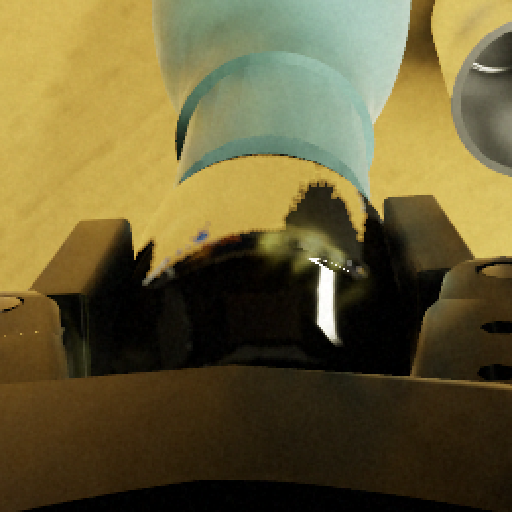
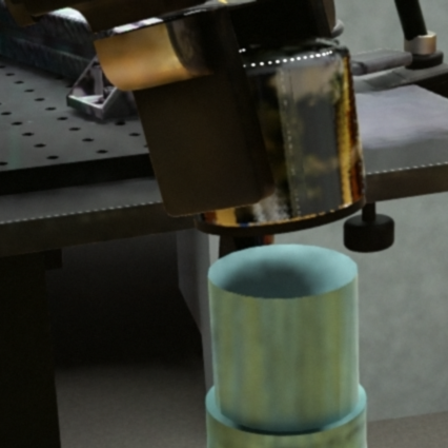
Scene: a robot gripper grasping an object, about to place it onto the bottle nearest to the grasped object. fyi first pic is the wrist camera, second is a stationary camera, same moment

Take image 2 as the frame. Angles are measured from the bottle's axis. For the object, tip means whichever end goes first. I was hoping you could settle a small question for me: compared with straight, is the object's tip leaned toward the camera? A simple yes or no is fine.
Yes
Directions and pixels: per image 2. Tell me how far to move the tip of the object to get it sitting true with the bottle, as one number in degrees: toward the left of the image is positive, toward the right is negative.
8°
